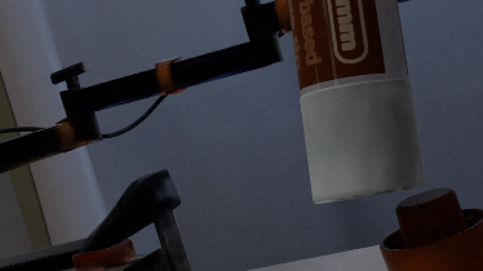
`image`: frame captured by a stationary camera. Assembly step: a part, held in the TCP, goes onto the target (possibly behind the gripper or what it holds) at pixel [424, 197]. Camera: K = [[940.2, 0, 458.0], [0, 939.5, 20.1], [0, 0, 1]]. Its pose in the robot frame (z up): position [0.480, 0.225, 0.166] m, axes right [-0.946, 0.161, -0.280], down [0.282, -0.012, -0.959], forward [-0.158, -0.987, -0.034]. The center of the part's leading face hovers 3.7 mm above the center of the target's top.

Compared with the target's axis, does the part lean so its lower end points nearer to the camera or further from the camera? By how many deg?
Nearer, 11.9 deg

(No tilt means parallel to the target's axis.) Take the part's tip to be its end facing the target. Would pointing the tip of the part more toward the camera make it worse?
Yes

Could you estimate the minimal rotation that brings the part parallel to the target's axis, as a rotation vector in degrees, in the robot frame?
[-11, 9, 0]

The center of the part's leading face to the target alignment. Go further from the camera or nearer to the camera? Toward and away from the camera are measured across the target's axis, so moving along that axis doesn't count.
Further

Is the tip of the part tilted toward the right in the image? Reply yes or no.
no

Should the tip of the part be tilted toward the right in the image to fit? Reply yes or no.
yes

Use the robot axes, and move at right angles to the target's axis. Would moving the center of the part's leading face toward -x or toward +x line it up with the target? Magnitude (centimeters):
-x, 0.81 cm

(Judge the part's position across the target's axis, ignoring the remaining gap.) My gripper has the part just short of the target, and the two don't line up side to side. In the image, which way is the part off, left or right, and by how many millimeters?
Left, 7.9 mm

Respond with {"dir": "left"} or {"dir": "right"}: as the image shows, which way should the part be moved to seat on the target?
{"dir": "right"}

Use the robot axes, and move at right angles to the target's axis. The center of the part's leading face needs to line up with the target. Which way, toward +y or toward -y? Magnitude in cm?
-y, 0.36 cm

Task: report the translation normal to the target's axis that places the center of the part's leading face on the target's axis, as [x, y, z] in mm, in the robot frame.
[-8.1, -3.6, 0.0]
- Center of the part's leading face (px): [370, 194]
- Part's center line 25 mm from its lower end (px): [348, 37]
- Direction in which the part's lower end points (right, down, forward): [0.16, 0.97, -0.19]
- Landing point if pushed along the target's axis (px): [377, 217]
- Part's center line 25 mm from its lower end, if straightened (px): [324, 39]
